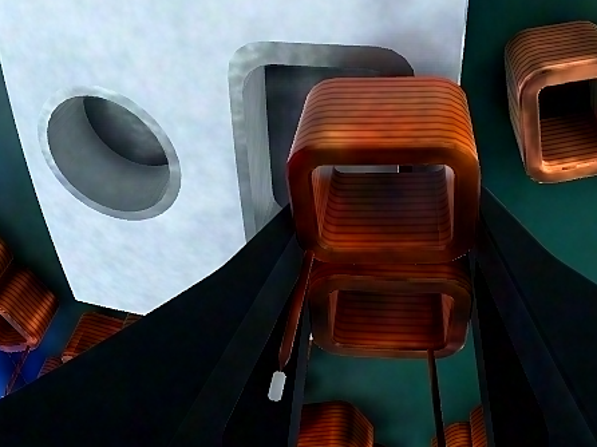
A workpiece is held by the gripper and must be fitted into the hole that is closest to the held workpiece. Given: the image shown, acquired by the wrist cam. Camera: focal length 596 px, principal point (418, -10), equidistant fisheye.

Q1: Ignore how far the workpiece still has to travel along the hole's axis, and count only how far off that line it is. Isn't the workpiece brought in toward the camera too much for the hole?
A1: Yes

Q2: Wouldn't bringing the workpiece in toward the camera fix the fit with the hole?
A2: No

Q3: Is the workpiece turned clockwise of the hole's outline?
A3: No.

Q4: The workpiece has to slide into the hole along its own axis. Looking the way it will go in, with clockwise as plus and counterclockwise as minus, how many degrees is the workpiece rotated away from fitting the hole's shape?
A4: -3°

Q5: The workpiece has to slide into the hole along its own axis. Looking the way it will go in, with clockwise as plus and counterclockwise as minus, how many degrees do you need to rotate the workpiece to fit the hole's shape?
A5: +3°

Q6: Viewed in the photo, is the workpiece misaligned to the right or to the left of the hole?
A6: Right
